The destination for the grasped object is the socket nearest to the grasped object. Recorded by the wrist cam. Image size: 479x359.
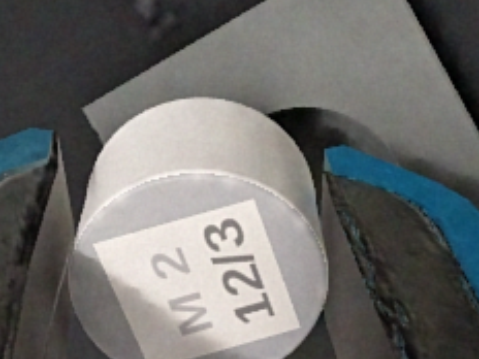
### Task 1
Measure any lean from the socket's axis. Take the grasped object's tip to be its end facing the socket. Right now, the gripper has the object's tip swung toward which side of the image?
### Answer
Left

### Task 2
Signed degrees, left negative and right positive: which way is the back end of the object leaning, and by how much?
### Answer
+14°

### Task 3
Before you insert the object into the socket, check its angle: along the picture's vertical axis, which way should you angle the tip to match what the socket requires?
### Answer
Down

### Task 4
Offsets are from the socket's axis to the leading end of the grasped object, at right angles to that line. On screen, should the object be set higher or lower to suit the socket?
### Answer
lower

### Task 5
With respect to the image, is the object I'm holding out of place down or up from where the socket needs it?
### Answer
up

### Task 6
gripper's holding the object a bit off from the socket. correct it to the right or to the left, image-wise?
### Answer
to the right

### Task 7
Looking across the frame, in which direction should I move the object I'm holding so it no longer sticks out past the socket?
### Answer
To the right.

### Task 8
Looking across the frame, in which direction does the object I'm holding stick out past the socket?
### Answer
To the left.
